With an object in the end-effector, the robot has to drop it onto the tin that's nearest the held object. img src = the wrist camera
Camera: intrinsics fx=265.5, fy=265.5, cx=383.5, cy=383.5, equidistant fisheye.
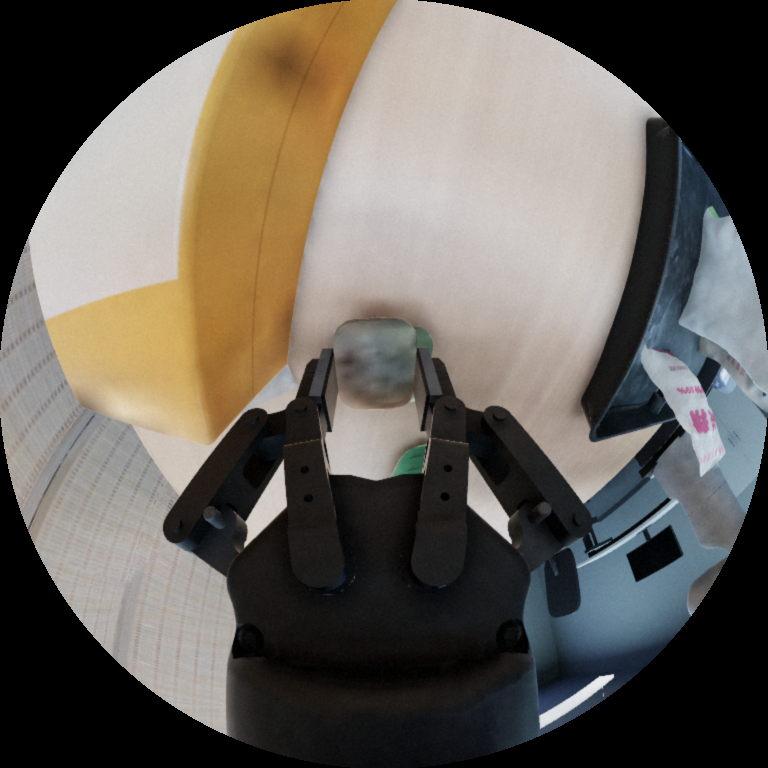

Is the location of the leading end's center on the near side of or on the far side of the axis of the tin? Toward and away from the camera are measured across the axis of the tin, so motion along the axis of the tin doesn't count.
Near side
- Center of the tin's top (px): (399,370)
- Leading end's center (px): (375,366)
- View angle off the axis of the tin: 35.6°
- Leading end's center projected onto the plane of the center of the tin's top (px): (374,345)
